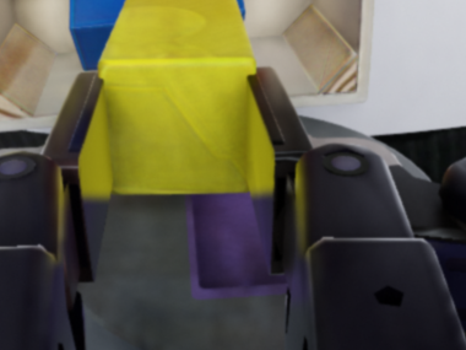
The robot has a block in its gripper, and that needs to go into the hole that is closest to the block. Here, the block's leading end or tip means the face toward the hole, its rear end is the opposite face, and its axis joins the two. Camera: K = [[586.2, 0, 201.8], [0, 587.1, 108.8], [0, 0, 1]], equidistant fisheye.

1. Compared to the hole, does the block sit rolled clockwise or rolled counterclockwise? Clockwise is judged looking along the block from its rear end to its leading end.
Clockwise
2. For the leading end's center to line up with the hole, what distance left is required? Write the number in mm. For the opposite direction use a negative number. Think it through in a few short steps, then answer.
Leading end at (182, 132), hole at (253, 204)
Gap along the axis ≈ 25.8 mm
Pushed straight in, it lands at (184, 216)
Its miss has a component of 68.8 px left
Scale that way ≈ 3.69 px/mm
Offset = 68.8 / 3.69 = 18.6 mm
Answer: -18.6
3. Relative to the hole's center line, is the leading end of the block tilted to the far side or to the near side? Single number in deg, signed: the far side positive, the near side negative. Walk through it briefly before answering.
If it were straight, the block would be seen about 60° from end-on
It's seen about 64° from end-on
Its rear end leans 64 - 60 = 4° to the far side, so its leading end points to the near side
Answer: -4
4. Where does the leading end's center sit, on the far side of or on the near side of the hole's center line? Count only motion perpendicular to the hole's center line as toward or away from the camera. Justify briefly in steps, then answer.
Leading end at (182, 132), hole at (253, 204)
Gap along the axis ≈ 25.8 mm
Pushed straight in, it lands at (184, 216)
Its miss has a component of 12.0 px to the near side
Scale that way ≈ 2.24 px/mm
Offset = 12.0 / 2.24 = 5.4 mm
Answer: Near side
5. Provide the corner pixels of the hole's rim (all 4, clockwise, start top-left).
(187, 148), (291, 143), (340, 278), (199, 288)
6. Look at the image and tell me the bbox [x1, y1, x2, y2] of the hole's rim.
[187, 143, 340, 288]
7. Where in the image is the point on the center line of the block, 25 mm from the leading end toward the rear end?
(180, 33)
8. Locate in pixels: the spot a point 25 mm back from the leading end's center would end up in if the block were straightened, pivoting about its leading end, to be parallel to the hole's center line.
(179, 36)
